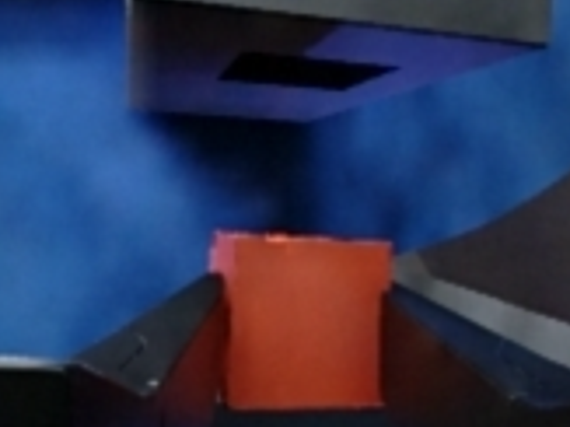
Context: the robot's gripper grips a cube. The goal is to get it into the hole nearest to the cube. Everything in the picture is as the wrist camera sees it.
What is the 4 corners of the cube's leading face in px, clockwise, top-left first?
[213, 231], [337, 238], [392, 243], [236, 235]

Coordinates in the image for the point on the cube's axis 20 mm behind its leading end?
[289, 334]

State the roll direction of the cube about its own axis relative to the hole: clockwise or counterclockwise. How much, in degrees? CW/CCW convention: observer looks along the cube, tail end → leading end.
1° counterclockwise

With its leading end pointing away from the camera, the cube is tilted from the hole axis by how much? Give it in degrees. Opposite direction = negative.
5

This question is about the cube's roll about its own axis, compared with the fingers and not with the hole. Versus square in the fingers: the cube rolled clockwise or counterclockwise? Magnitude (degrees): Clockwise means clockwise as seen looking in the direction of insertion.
12° clockwise

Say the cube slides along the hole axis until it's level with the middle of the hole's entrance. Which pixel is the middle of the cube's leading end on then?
[301, 74]

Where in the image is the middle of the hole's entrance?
[300, 74]

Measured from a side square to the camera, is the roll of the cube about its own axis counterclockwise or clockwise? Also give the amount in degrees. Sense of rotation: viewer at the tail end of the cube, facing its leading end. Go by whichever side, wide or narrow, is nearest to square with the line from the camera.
17° clockwise

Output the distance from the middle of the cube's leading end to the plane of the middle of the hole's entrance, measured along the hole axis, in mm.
34

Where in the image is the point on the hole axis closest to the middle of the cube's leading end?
[294, 237]

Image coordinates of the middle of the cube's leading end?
[294, 237]

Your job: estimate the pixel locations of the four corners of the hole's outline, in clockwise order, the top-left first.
[242, 50], [403, 67], [342, 91], [215, 80]

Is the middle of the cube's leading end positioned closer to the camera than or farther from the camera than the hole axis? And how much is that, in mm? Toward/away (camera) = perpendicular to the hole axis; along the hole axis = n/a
Hard to tell from this view: probably between 7 mm closer and 8 mm farther. I'd look again from closer, or from another side.

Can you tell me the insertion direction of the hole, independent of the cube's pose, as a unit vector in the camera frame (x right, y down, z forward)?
[0.04, -1.00, -0.03]
